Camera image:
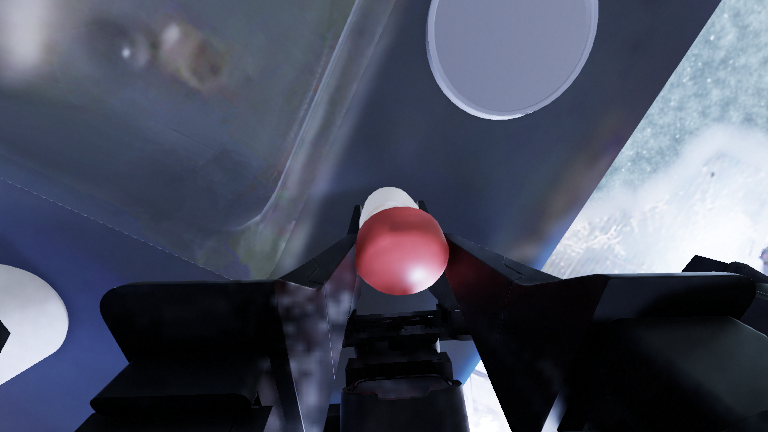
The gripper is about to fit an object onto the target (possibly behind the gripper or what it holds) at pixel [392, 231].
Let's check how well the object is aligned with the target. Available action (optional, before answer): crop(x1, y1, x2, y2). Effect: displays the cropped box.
crop(310, 150, 470, 310)
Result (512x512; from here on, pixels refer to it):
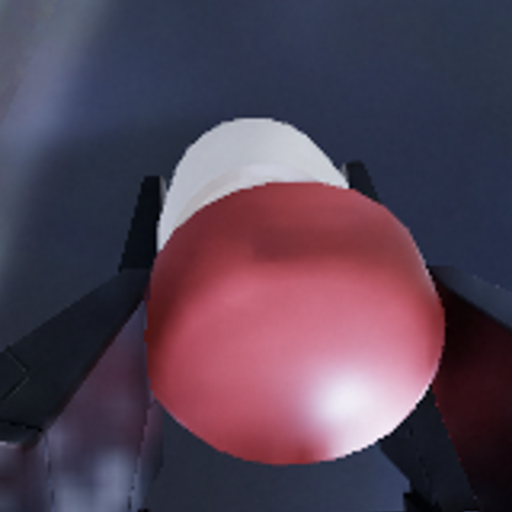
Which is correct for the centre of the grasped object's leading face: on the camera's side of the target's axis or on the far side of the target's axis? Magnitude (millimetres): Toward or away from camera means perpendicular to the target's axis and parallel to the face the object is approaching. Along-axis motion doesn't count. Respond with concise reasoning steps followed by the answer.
Leading end at [286, 298], target at [264, 261]
Gap along the axis ≈ 16.8 mm
Pushed straight on, it lands at [278, 268]
Its miss has a component of 10.3 px away from the camera
Scale that way ≈ 5.54 px/mm
Offset = 10.3 / 5.54 = 1.9 mm
Answer: Far side, 1.9 mm
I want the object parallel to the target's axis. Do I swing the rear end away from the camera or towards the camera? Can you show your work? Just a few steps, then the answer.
If it were straight, the object would be seen about 19° from end-on
It's seen about 41° from end-on
Its rear end leans 41 - 19 = 22° away from the camera, so its leading end points towards the camera
Answer: Towards
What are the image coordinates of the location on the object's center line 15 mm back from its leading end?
[297, 371]
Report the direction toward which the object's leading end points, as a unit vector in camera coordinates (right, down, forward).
[-0.04, -0.55, 0.83]
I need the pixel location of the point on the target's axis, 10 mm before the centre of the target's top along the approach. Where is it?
[267, 277]
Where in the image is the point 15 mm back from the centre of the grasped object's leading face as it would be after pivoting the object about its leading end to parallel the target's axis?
[294, 334]
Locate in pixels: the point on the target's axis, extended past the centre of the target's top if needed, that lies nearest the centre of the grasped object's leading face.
[269, 290]
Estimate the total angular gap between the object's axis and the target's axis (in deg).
22°
